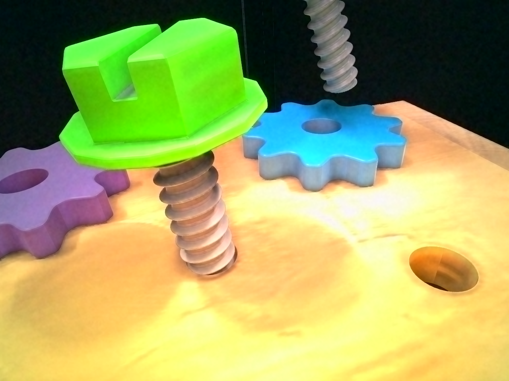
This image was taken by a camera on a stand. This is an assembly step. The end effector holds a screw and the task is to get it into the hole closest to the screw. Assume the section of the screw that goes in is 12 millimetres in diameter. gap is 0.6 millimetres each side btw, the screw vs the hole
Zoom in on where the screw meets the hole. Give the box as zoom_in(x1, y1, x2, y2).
zoom_in(210, 0, 430, 220)
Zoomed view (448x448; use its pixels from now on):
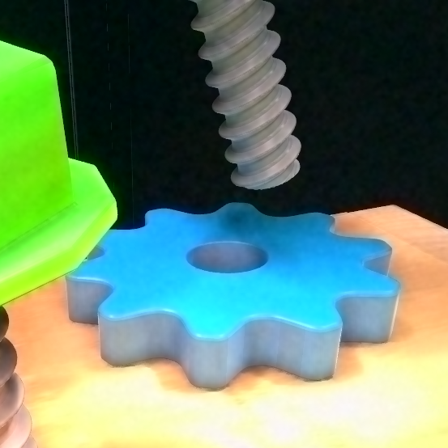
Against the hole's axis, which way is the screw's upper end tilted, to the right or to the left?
Left
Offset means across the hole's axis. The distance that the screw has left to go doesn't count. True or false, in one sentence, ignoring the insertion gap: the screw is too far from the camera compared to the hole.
True, it is too far from the camera.
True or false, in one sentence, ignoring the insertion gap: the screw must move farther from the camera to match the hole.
False, it must not move farther from the camera.
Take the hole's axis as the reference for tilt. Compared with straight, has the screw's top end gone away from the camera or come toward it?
Toward
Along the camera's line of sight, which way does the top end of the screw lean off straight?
Toward the camera
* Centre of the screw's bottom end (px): (265, 177)
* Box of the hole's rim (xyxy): [186, 240, 267, 272]
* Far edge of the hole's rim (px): (228, 240)
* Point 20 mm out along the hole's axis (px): (232, 130)
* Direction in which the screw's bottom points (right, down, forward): [0.35, 0.73, 0.58]
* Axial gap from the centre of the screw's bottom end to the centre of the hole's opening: 1.13 cm
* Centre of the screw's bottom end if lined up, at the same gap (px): (229, 188)
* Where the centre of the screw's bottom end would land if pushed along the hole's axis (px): (260, 243)
